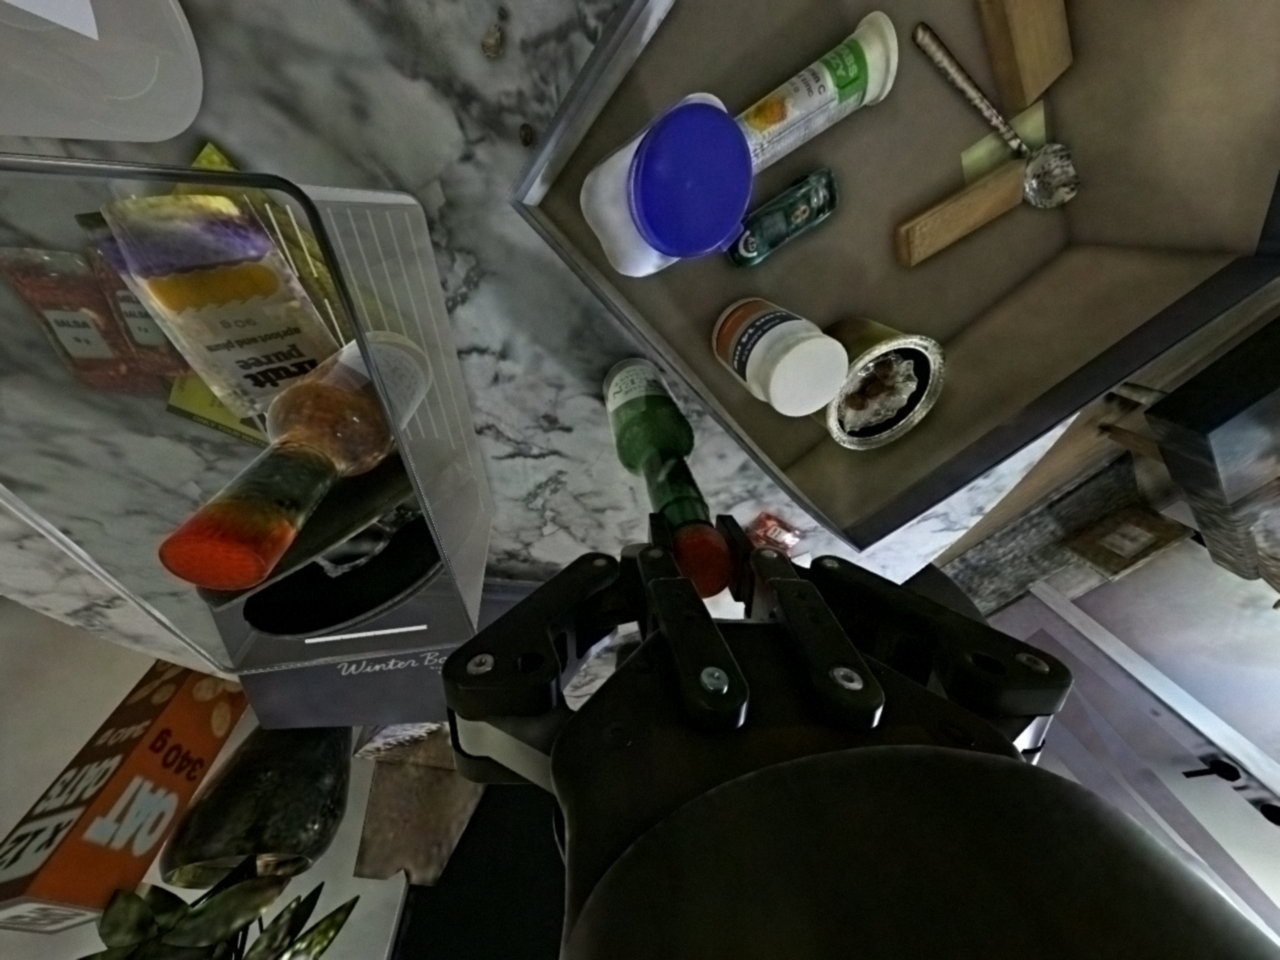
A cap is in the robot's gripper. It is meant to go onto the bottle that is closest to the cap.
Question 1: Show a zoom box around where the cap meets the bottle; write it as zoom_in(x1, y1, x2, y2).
zoom_in(620, 480, 750, 610)
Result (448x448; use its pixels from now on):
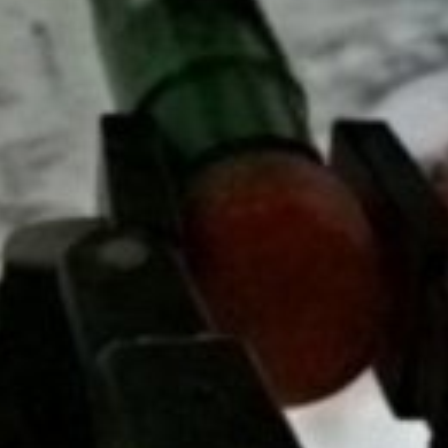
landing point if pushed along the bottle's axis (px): [242, 203]
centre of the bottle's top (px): [244, 202]
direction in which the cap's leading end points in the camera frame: [-0.04, -0.30, 0.95]
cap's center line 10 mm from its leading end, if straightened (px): [283, 311]
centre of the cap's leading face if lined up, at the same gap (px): [261, 247]
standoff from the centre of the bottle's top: 7.6 mm
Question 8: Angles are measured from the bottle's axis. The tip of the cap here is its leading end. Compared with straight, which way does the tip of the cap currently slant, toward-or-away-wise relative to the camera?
Away from the camera
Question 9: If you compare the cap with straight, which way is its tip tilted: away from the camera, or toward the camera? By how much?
Away from the camera, 19 degrees
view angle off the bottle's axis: 48°
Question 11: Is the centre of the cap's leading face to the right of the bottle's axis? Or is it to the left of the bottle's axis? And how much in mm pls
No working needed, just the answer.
0.3 mm left
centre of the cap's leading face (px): [259, 247]
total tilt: 19°
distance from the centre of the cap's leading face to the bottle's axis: 0.3 mm
